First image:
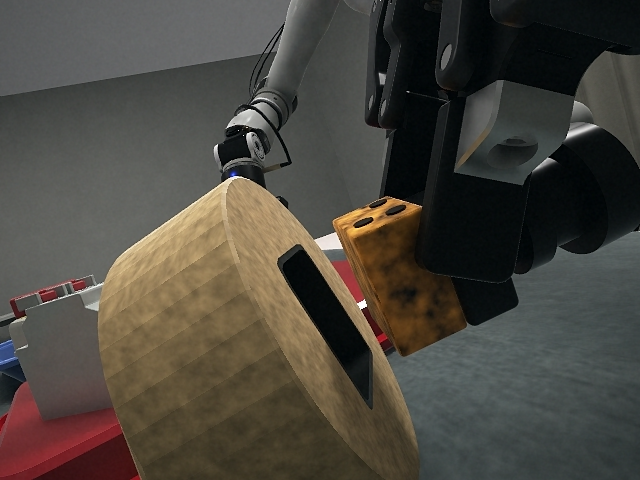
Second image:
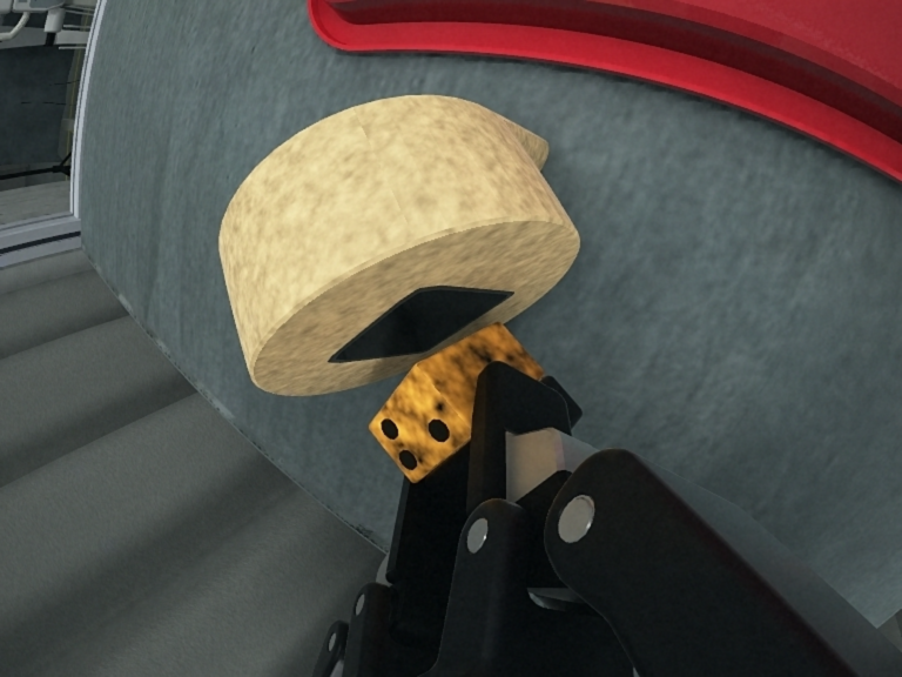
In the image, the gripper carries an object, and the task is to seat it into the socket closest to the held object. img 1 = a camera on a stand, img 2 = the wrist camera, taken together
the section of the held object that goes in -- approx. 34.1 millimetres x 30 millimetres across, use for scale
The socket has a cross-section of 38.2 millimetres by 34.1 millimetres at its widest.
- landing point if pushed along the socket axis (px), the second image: (414, 328)
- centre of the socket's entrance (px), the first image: (331, 314)

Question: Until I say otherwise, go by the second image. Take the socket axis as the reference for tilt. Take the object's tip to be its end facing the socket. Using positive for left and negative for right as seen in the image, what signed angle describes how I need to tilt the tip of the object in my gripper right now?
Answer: -15.9°

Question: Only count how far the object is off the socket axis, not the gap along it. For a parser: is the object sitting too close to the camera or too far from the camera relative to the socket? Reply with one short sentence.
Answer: It is too close to the camera.
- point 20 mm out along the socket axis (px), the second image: (455, 397)
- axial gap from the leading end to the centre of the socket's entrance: 12 mm

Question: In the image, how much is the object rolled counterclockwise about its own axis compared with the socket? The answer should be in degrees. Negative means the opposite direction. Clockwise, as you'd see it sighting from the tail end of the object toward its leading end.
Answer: 10.7
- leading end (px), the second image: (433, 372)
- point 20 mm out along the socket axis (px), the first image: (394, 276)
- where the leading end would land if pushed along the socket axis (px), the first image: (325, 307)
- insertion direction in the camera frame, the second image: [-0.40, -0.88, 0.23]

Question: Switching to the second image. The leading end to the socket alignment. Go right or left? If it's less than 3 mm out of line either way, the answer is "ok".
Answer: ok

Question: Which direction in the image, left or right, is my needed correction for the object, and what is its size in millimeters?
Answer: Right, 2 mm
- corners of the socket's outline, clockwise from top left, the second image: (329, 362), (421, 288), (510, 294), (425, 350)
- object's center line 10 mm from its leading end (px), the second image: (459, 403)
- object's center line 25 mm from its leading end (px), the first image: (447, 245)
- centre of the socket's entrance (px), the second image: (423, 326)
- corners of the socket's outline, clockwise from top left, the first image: (278, 267), (302, 246), (369, 349), (368, 403)
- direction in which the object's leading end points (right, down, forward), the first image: [-0.91, 0.41, -0.06]

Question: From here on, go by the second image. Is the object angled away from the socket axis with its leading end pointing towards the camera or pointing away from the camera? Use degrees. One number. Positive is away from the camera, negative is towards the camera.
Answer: 0.4
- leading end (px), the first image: (363, 284)

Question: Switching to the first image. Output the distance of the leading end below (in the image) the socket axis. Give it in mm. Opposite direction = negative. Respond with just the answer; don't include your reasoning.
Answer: -2
